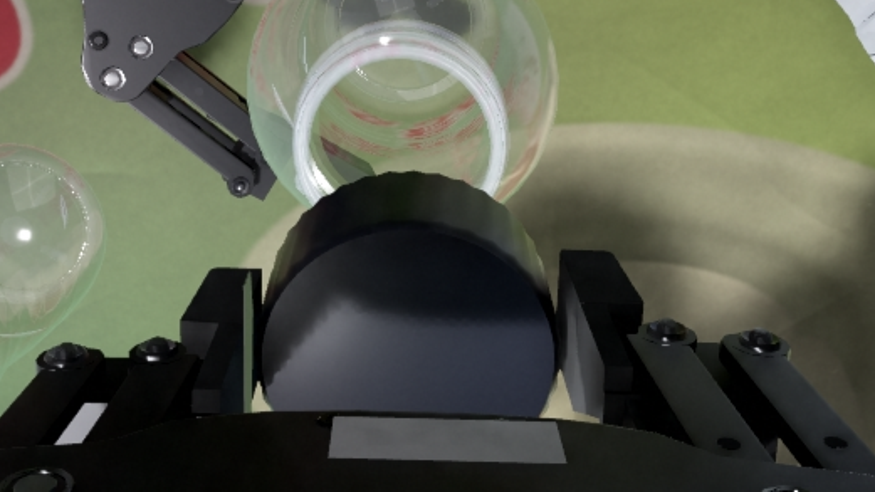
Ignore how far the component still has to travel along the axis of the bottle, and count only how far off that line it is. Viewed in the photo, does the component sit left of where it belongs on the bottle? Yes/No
No

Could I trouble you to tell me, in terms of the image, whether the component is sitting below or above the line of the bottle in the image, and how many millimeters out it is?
Below, 18.9 mm

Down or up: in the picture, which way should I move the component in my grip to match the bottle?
up

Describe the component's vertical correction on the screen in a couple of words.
Move it up

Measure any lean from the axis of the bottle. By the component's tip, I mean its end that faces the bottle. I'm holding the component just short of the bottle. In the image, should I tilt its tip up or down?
Down

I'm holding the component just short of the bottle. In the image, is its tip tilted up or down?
Up

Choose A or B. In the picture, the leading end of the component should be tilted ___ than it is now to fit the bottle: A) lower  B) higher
A
